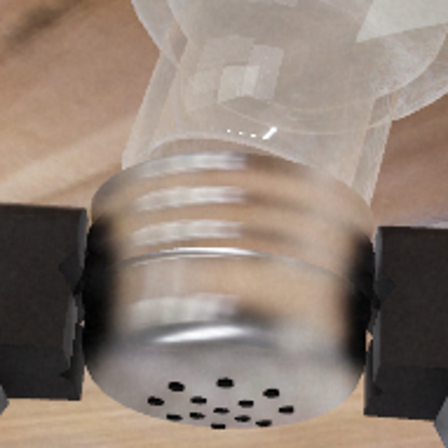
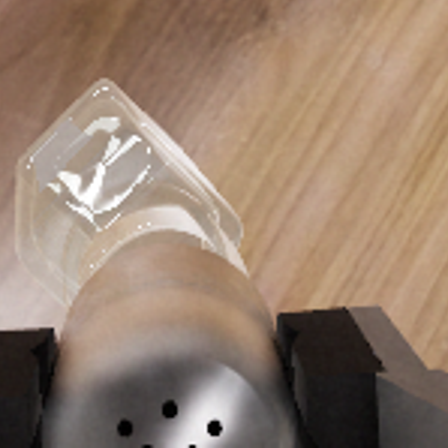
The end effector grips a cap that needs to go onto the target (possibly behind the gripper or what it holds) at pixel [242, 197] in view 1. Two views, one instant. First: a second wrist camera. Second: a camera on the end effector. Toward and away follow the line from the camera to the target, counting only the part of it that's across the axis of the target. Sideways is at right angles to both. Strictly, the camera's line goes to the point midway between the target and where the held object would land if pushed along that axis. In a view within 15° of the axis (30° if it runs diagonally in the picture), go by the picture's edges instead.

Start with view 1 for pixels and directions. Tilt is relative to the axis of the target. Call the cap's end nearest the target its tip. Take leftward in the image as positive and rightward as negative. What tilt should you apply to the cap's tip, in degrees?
-12.3°

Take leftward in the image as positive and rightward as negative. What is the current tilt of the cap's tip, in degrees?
12.3°

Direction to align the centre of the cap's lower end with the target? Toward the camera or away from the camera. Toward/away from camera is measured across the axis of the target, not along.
Away

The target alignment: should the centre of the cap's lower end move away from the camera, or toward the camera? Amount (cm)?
Away, 0.36 cm
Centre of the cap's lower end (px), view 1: (233, 223)
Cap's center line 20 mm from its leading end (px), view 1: (222, 388)
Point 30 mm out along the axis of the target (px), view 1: (169, 431)
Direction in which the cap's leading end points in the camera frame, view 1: [0.03, -0.89, 0.45]
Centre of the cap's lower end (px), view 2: (168, 351)
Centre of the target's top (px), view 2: (162, 308)
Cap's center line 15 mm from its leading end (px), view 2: (169, 425)
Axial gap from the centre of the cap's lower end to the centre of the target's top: 0.54 cm
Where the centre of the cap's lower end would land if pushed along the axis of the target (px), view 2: (161, 331)
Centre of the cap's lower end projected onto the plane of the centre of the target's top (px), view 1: (245, 184)

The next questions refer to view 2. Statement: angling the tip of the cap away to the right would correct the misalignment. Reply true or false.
false

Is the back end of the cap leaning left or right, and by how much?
Left, 11.8°

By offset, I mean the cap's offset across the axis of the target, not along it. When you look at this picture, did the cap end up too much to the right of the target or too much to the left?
left

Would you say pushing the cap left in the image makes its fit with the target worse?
Yes

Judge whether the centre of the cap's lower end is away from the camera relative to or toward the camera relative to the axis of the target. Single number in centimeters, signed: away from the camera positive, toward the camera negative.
0.33

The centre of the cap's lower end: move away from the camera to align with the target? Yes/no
No
